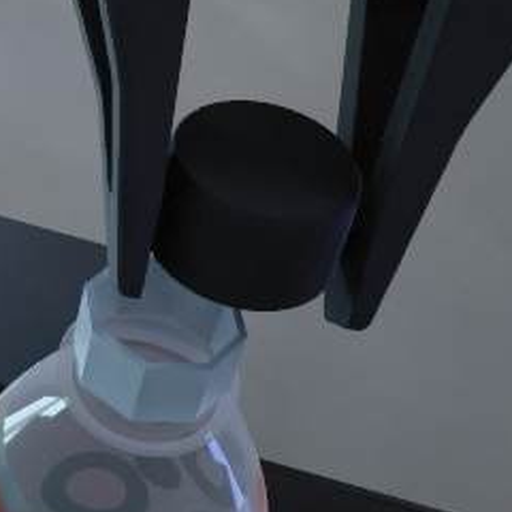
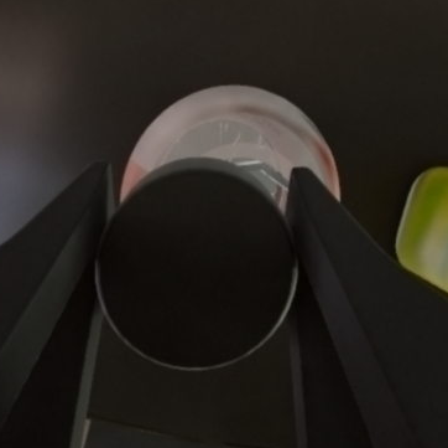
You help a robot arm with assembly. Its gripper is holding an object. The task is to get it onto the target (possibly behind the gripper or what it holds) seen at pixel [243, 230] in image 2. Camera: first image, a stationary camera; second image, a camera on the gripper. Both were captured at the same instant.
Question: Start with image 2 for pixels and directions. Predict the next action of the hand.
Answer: Swing the object's back end 4 deg toward the top of the picture, pivoting on its leading end. Move the object 0.009 m to the right and 0.001 m toward the top of the picture. Then slide it straight on.
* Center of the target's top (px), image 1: (166, 309)
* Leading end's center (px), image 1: (240, 240)
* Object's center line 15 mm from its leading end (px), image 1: (263, 163)
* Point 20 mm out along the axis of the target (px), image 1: (191, 219)
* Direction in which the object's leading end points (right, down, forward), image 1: [-0.12, 0.79, 0.60]
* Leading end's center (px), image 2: (197, 251)
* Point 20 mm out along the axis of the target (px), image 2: (251, 246)
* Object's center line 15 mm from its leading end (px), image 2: (196, 275)
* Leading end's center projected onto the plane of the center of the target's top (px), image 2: (197, 237)
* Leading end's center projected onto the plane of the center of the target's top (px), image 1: (218, 309)
